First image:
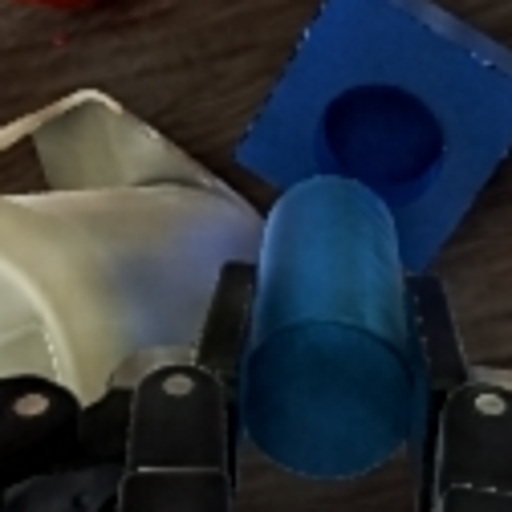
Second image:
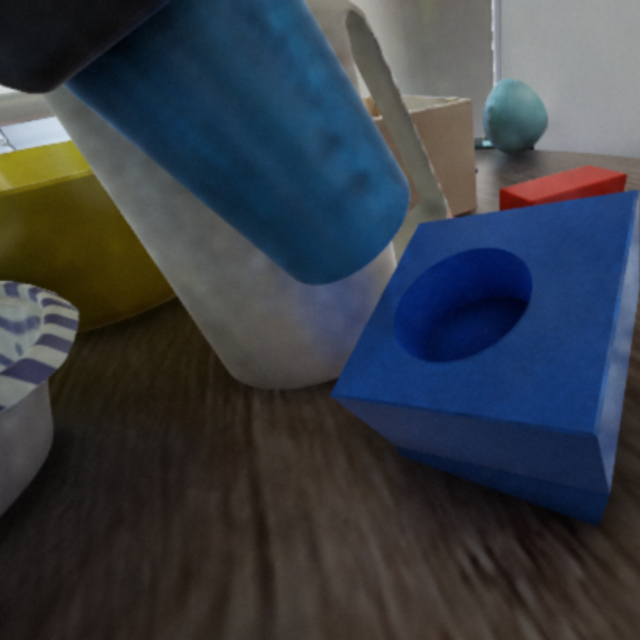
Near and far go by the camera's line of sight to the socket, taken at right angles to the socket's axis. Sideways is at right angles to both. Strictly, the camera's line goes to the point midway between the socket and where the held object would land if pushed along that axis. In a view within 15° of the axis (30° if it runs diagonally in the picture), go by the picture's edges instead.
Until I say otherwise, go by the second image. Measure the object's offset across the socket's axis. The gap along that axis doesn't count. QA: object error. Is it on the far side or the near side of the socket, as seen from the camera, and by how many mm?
Far side, 11 mm

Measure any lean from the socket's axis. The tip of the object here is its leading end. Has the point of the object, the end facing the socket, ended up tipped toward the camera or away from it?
Away from it

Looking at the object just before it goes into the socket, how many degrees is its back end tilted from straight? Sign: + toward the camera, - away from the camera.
+8°

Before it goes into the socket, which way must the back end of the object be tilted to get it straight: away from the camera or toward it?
The back end must be tilted 8° away from the camera.

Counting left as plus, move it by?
-11 mm

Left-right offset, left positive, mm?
11 mm

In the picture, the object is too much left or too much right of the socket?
Too much left
